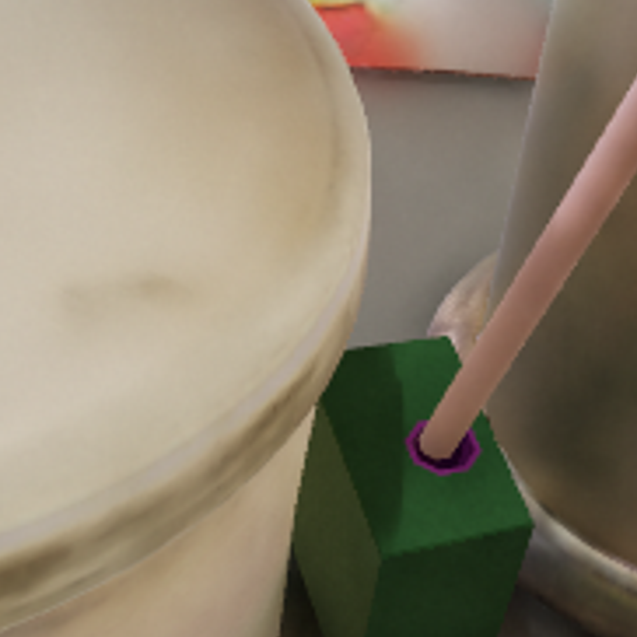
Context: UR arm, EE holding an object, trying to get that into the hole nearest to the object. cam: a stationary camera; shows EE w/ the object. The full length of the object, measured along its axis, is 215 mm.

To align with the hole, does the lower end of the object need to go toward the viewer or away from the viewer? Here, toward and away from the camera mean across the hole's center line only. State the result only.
away
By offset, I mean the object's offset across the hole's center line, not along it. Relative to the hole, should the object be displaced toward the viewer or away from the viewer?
Away from the viewer
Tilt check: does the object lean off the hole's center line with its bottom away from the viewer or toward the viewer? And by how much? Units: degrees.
8° away
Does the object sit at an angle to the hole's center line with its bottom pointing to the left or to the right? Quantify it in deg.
10° left
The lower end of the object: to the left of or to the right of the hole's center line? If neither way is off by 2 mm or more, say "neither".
neither
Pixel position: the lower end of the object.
(436, 444)
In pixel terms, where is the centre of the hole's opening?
(443, 445)
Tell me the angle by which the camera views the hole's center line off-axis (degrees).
40
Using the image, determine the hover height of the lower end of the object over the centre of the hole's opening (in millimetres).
1.5
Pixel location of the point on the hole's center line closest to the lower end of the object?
(444, 439)
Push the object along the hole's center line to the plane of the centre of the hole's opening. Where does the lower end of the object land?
(435, 450)
